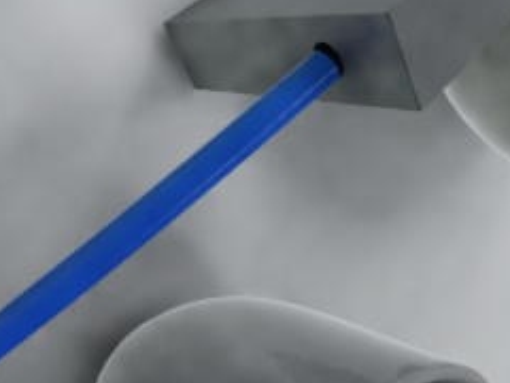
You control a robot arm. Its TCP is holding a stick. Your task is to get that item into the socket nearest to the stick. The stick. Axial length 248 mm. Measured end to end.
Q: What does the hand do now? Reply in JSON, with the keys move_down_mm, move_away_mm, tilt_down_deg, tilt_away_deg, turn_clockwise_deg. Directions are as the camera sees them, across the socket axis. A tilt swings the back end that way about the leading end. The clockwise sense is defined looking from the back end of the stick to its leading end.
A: {"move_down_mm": -0.5, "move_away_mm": 1.8, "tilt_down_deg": -1, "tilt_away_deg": -10, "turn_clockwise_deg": 0}
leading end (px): [327, 64]
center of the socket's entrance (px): [328, 60]
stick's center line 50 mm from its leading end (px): [155, 207]
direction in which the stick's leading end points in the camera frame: [0.78, -0.61, 0.13]
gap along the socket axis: 2 mm
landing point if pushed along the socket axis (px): [333, 59]
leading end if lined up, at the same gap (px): [322, 66]
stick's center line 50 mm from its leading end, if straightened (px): [160, 196]
